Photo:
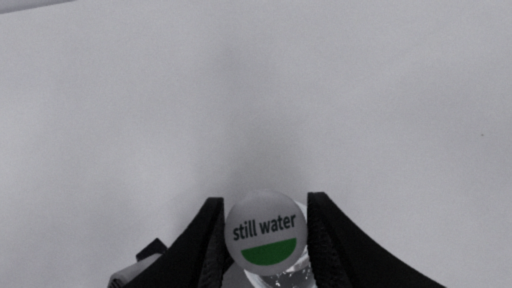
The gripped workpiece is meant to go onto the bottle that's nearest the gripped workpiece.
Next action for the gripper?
Tilt the gripped workpiece's back end 5° to the left and 16° toward the top of the picture, pivoting on its leading end. Move the gripped workpiece 0.79 cm to the right. Then guide it straight on.
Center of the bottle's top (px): (284, 228)
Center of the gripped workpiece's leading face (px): (265, 228)
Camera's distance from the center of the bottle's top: 13.6 cm
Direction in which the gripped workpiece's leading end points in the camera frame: [0.00, 0.16, 0.99]
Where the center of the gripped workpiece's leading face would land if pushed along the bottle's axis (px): (266, 231)
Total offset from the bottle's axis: 0.80 cm
